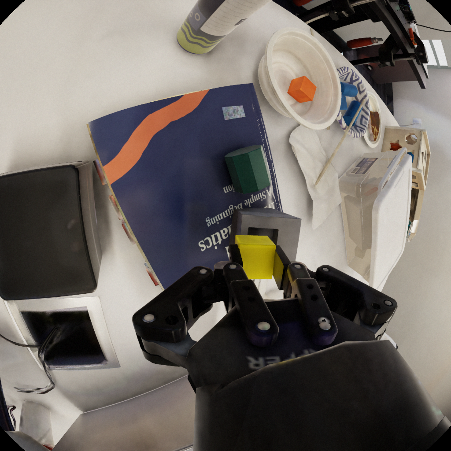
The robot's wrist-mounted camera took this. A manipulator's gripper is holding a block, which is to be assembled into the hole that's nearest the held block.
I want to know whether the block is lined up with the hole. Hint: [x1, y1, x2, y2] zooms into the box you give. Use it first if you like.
[190, 200, 310, 320]
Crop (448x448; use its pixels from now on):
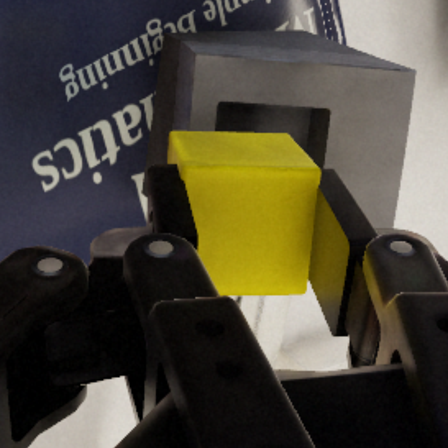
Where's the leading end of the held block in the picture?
[225, 189]
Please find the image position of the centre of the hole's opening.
[269, 161]
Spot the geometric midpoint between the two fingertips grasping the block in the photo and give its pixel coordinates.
[238, 204]
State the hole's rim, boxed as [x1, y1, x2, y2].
[206, 100, 331, 219]
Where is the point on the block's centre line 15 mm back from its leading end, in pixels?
[235, 210]
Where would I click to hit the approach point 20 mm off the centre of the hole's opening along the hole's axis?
[287, 182]
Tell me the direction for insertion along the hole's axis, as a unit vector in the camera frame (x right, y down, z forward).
[-0.05, -0.17, 0.98]
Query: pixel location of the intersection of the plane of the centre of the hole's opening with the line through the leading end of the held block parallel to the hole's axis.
[217, 175]
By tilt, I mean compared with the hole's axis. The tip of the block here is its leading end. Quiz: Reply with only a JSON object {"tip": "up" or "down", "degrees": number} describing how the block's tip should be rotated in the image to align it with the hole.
{"tip": "down", "degrees": 2}
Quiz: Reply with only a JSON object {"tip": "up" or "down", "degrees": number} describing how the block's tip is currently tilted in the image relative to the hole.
{"tip": "up", "degrees": 2}
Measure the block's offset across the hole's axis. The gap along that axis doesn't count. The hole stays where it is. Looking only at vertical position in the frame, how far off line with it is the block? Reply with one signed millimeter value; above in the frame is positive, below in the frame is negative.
-3.4 mm
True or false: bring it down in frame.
False
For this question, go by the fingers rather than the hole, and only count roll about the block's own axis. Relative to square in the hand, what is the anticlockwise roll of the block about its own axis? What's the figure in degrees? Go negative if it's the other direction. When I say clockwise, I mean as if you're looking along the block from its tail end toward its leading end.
-1
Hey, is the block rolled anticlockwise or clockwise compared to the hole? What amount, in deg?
2° anticlockwise
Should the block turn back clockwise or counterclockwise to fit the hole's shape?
clockwise
